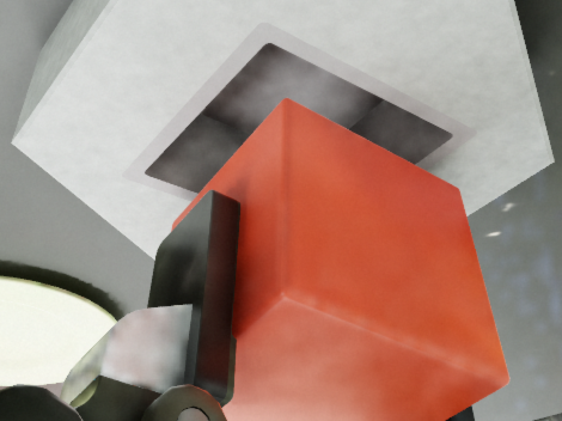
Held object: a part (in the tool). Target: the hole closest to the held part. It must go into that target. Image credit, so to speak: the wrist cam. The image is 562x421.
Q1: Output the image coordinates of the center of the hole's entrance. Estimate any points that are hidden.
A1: (296, 154)
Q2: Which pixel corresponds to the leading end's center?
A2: (313, 204)
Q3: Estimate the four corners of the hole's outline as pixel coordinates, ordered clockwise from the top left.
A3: (267, 41), (455, 135), (317, 235), (142, 173)
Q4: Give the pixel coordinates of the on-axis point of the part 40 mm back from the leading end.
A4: (319, 378)
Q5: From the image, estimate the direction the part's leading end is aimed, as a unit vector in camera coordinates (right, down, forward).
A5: [-0.01, -0.62, 0.79]
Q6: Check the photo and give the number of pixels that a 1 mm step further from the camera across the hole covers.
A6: 2.8
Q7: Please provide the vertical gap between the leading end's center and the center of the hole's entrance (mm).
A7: 5.4 mm
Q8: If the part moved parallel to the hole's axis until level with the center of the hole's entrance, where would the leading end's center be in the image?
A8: (311, 184)
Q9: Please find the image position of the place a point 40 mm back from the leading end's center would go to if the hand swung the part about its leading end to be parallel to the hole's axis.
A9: (327, 391)
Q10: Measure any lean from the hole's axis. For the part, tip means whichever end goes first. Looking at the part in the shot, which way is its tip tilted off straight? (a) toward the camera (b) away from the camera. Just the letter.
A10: b
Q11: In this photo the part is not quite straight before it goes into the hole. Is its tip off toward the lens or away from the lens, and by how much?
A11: Away from the lens, 8.0°
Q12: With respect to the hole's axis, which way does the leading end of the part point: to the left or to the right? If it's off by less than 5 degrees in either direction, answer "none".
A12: none
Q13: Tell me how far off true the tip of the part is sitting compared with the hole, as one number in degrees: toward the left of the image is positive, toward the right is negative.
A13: -1.8°
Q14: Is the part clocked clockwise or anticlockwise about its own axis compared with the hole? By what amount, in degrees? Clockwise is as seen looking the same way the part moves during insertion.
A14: anticlockwise, 1.5 degrees
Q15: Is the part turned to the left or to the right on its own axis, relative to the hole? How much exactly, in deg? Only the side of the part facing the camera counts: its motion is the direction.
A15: left, 1.5 degrees
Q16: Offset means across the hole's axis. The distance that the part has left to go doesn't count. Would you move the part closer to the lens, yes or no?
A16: Yes
